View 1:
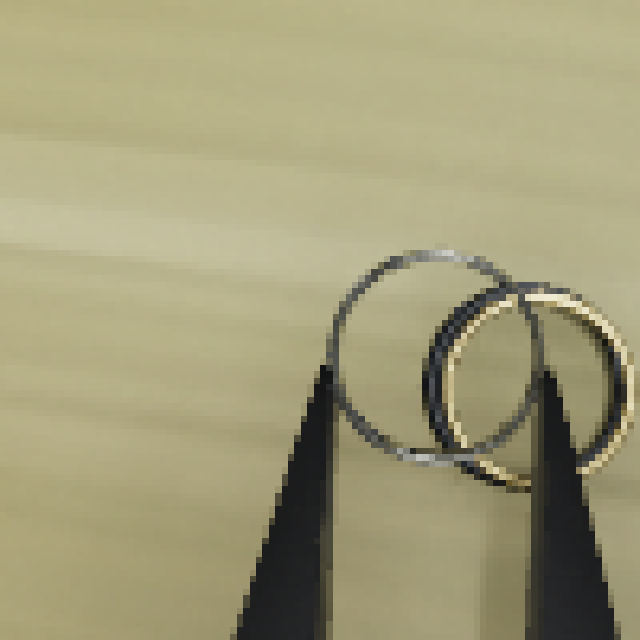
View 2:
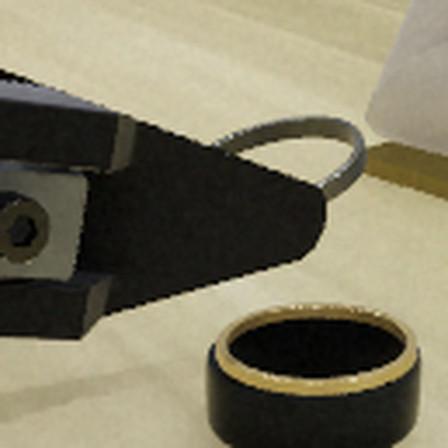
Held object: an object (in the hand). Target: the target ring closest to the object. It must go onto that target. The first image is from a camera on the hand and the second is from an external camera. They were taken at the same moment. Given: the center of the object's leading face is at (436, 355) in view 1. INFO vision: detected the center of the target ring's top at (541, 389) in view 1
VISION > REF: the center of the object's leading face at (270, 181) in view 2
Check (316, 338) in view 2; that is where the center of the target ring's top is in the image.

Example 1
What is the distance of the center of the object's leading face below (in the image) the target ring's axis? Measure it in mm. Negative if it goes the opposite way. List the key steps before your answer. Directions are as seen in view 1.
Leading end at (436, 355), target ring at (541, 389)
Gap along the axis ≈ 14.0 mm
Pushed straight on, it lands at (434, 365)
Its miss has a component of 24.8 px up in the image
Scale that way ≈ 9.28 px/mm
Offset = 24.8 / 9.28 = 2.7 mm
Answer: -2.7
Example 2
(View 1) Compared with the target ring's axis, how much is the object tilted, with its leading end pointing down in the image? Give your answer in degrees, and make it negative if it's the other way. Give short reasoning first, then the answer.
Leading end at (436, 355)
10 mm back along its center line: (435, 374)
If it were straight, that would be at (437, 347)
The difference has a component of 27.0 px down in the image
At about 11.14 px/mm, that's 27.0 / 11.14 = 2.4 mm
Its tail end leans asin(2.4 / 10) = 14° that way, so its leading end points up in the image
Answer: -14
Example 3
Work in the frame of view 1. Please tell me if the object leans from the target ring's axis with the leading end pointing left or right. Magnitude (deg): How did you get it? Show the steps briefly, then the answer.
Leading end at (436, 355)
10 mm back along its center line: (435, 374)
If it were straight, that would be at (437, 347)
The difference has a component of 2.1 px left
At about 11.14 px/mm, that's 2.1 / 11.14 = 0.2 mm
Its tail end leans asin(0.2 / 10) = 1° that way, so its leading end points right
Answer: right, 1 degree
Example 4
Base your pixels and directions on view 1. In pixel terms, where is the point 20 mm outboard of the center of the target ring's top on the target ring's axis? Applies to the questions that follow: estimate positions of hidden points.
(561, 379)
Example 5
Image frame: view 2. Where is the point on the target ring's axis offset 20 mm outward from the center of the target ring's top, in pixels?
(319, 153)
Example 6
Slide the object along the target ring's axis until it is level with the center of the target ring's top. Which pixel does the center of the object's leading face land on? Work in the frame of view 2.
(270, 302)
